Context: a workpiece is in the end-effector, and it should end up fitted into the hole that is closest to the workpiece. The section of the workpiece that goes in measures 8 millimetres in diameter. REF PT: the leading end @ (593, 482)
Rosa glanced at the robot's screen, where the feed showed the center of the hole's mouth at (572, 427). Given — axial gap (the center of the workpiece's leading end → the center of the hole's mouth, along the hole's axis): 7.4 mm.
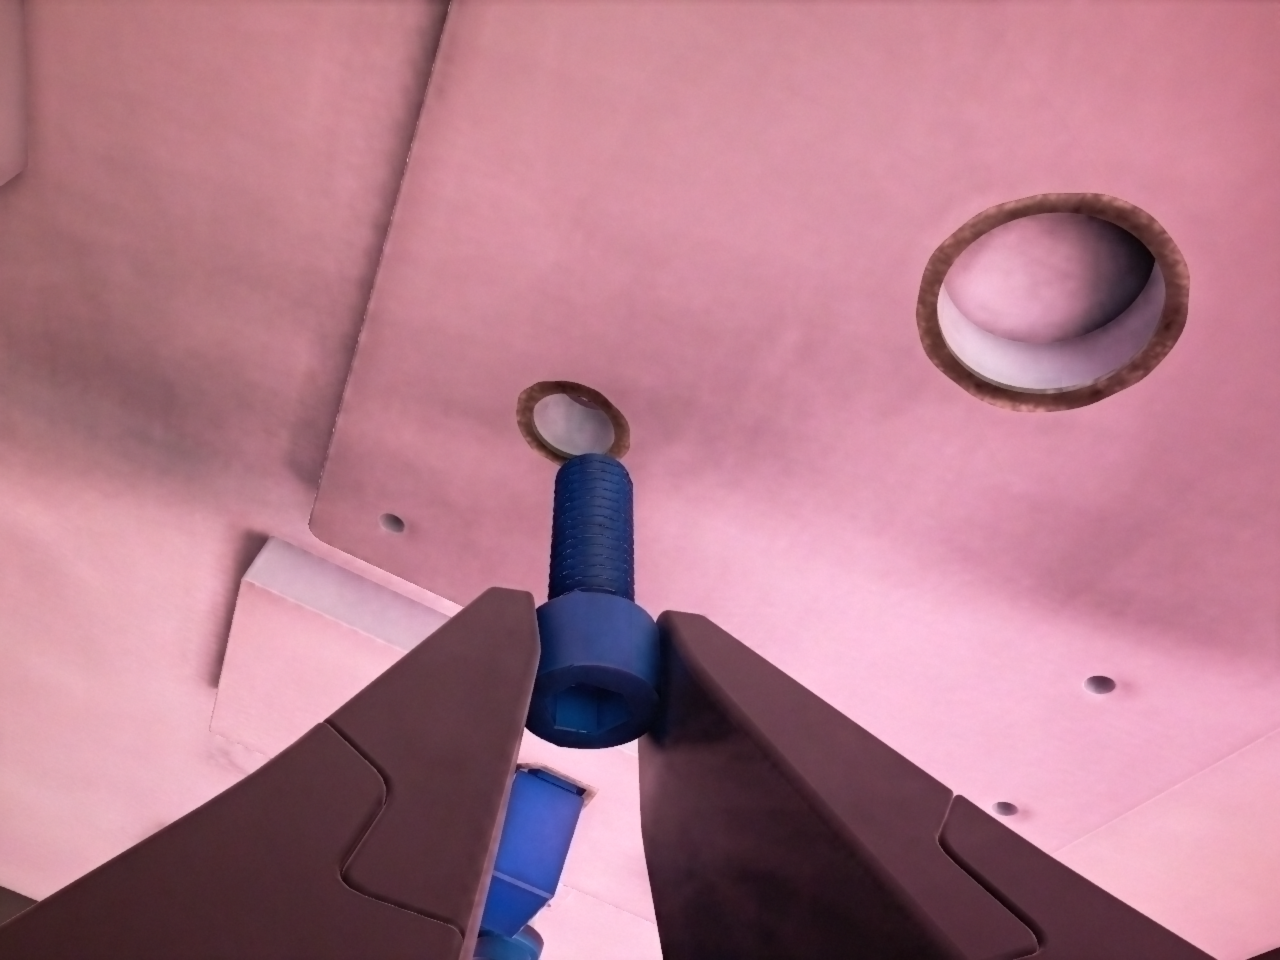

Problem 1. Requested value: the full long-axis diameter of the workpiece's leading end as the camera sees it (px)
78 px

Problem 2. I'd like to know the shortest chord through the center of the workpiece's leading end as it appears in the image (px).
56 px

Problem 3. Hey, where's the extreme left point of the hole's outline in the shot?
(532, 410)

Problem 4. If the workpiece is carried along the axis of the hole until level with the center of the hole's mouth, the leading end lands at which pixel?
(612, 436)

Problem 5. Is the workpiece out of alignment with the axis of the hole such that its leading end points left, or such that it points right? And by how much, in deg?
left, 14 degrees

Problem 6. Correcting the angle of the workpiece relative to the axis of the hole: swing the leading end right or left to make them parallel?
right

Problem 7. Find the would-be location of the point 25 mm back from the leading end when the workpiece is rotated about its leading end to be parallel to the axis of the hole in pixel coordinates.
(517, 676)

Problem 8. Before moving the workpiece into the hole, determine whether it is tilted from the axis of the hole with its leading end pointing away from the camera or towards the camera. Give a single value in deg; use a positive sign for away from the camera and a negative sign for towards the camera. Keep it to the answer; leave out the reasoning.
5

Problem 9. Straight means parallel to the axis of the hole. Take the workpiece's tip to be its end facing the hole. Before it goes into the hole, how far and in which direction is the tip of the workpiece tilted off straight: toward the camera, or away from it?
5° away from the camera
